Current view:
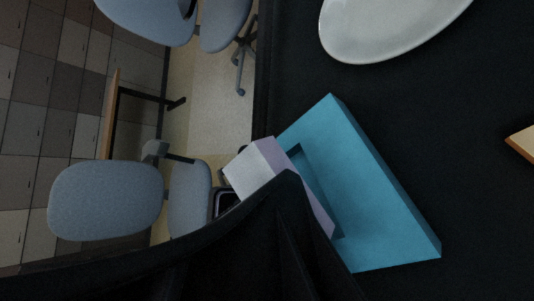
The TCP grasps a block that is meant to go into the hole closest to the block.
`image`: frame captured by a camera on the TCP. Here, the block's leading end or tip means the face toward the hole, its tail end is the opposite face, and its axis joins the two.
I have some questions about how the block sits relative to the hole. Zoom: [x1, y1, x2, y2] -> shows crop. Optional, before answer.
[190, 71, 420, 301]
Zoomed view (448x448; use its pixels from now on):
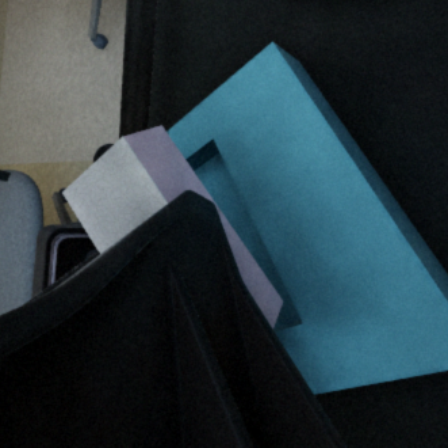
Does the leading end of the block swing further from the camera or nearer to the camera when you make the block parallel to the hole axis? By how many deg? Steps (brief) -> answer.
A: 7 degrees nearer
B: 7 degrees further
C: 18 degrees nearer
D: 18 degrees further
Leading end at [184, 231]
10 mm back along its center line: [171, 242]
If it were straight, that would be at [165, 232]
The difference has a component of 2.8 px nearer to the camera
At about 2.23 px/mm, that's 2.8 / 2.23 = 1.3 mm
Its tail end leans asin(1.3 / 10) = 7° that way, so its leading end points further from the camera
Answer: A
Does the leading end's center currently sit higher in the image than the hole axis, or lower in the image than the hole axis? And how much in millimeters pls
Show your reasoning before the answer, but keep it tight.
Leading end at [184, 231], hole at [215, 239]
Gap along the axis ≈ 16.8 mm
Pushed straight in, it lands at [210, 229]
Its miss has a component of 11.2 px toward the top of the picture
Scale that way ≈ 2.65 px/mm
Offset = 11.2 / 2.65 = 4.2 mm
Answer: 4.2 mm higher
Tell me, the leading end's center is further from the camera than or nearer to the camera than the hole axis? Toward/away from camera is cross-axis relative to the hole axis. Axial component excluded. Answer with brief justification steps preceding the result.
Leading end at [184, 231], hole at [215, 239]
Gap along the axis ≈ 16.8 mm
Pushed straight in, it lands at [210, 229]
Its miss has a component of 3.1 px further from the camera
Scale that way ≈ 2.14 px/mm
Offset = 3.1 / 2.14 = 1.4 mm
Answer: further
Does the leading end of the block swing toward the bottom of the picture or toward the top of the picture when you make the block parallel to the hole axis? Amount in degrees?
20 degrees down
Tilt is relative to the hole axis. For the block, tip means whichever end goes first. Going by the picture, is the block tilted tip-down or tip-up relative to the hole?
tip-up
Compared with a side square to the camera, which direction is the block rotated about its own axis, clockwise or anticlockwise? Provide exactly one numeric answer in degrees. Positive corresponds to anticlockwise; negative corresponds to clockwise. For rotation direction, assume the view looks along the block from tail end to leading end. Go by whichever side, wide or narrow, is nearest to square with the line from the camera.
-9
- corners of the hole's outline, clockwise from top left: [155, 182], [213, 138], [303, 323], [217, 349]
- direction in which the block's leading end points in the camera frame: [0.52, -0.21, 0.83]
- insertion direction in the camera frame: [0.69, 0.11, 0.71]
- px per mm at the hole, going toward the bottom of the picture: 2.7
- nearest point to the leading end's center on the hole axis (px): [188, 243]
